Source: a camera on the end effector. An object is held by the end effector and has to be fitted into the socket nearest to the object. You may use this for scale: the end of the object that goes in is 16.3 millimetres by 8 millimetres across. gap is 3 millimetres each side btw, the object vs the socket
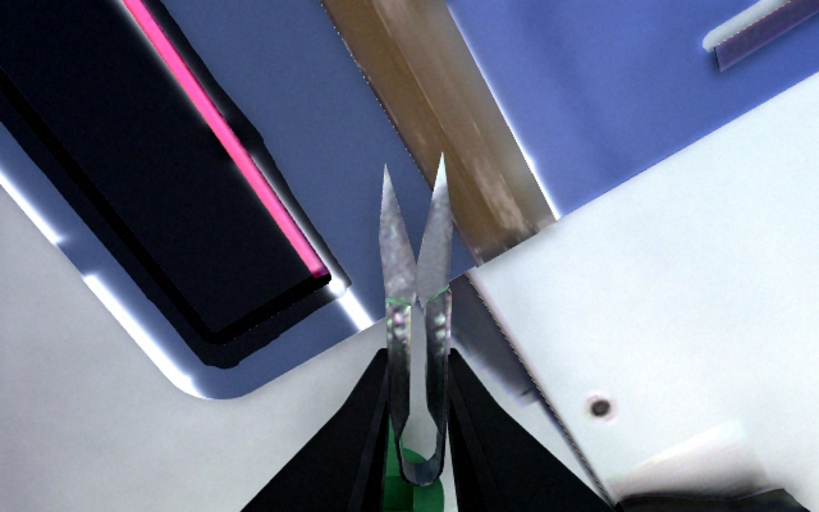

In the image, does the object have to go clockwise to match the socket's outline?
Yes.
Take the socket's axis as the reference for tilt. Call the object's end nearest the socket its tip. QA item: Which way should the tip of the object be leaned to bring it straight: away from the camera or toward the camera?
The tip should be leaned 5.1° toward the camera.
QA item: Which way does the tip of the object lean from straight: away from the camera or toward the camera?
The tip leans 5.1° away from the camera.
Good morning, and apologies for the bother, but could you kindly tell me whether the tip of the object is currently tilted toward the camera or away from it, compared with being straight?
Away
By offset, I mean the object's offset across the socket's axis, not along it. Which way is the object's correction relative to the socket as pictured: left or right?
Left
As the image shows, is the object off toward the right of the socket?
Yes
